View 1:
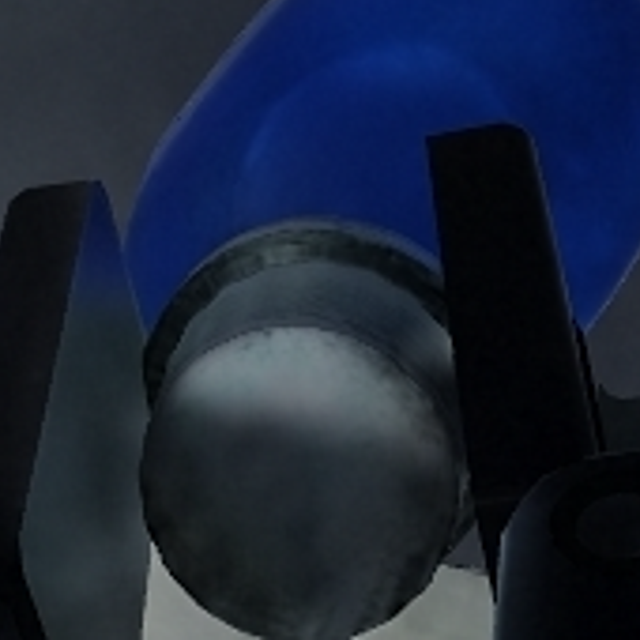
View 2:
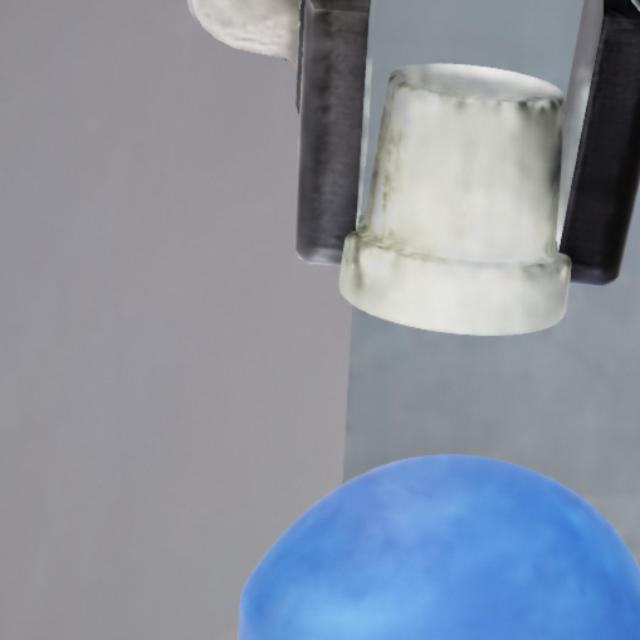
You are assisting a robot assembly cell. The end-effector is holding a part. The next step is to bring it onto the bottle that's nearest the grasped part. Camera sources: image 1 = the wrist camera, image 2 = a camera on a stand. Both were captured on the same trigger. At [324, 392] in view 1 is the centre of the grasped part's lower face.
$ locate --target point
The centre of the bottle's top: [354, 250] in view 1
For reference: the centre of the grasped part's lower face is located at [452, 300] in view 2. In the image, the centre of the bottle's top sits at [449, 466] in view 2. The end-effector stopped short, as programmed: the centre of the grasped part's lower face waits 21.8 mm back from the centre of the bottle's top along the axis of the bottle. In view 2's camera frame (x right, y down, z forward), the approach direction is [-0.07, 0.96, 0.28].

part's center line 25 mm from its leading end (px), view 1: [296, 488]
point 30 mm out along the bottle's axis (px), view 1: [305, 310]
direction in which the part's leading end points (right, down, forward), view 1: [0.14, 0.00, 0.99]
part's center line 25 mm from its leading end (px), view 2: [477, 80]
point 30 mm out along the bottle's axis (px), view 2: [464, 215]
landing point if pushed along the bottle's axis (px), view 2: [441, 485]
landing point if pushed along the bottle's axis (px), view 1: [357, 338]
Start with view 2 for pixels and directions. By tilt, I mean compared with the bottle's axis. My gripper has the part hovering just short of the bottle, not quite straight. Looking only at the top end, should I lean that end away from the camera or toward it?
Away from the camera.
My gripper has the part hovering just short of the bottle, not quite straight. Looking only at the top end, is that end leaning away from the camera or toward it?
Toward the camera.
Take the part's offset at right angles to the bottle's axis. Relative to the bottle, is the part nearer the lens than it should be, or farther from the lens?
Nearer
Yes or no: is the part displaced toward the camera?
Yes
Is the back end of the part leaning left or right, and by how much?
Right, 3°
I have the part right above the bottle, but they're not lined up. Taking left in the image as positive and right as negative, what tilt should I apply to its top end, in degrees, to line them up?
3°
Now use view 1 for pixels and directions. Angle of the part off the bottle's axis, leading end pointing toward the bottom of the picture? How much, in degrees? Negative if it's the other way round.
-2
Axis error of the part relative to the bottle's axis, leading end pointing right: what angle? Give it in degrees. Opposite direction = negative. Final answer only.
-3
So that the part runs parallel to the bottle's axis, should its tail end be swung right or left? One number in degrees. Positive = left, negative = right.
3
